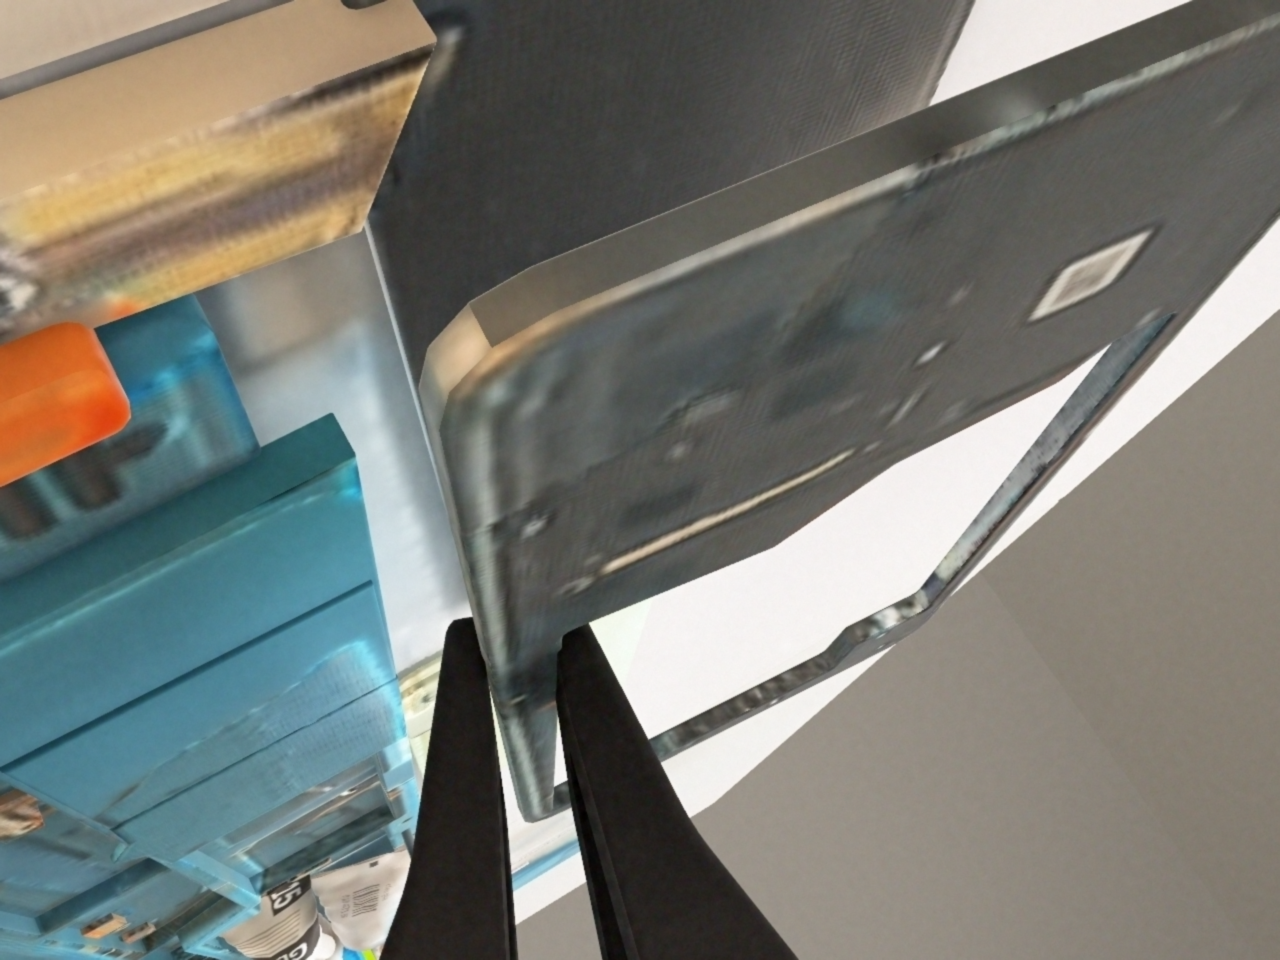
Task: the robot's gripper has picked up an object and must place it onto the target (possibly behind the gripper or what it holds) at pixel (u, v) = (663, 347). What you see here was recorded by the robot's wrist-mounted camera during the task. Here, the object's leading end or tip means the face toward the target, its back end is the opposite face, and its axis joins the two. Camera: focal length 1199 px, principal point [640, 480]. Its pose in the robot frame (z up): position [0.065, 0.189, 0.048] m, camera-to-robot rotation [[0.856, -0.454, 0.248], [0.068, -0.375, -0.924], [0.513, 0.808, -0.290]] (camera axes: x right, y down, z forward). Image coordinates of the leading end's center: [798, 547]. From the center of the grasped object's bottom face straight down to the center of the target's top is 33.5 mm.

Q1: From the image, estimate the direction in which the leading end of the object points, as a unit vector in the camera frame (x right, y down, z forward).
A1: [-0.45, -0.82, 0.35]
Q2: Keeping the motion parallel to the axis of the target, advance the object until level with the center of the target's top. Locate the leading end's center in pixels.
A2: [659, 340]
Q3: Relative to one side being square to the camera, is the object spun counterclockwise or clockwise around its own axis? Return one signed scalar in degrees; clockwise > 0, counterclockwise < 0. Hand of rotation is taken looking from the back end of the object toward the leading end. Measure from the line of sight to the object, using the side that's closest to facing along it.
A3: 20
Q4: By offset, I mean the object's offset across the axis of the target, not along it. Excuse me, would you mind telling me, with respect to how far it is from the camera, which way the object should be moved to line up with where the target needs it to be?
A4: Farther from the camera
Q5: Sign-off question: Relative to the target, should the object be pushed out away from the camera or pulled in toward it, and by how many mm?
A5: Out away from the camera, 2.9 mm
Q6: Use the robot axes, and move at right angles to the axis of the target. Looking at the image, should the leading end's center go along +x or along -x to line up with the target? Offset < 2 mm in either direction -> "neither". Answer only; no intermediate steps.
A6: neither
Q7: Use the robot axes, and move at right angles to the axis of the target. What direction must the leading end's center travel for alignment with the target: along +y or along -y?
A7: -y
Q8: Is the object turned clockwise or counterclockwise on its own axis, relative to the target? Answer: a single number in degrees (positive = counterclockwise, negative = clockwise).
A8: 0
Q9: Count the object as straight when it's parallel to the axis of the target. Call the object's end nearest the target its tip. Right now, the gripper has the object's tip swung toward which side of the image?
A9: Right
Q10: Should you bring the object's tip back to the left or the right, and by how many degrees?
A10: The left, 3°
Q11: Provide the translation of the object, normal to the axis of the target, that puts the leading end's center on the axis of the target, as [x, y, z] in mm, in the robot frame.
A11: [0.8, -2.8, 0.0]
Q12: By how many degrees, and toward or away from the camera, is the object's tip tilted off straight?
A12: 4 degrees, away from the camera.
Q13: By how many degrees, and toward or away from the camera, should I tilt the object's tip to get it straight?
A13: 4 degrees, toward the camera.
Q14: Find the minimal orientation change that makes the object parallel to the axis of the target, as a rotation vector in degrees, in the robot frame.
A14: [3, 4, 0]
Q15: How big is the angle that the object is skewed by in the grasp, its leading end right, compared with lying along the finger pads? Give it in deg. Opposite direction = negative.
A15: -17
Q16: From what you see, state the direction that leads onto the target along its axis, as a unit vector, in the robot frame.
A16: [0.00, 0.00, -1.00]
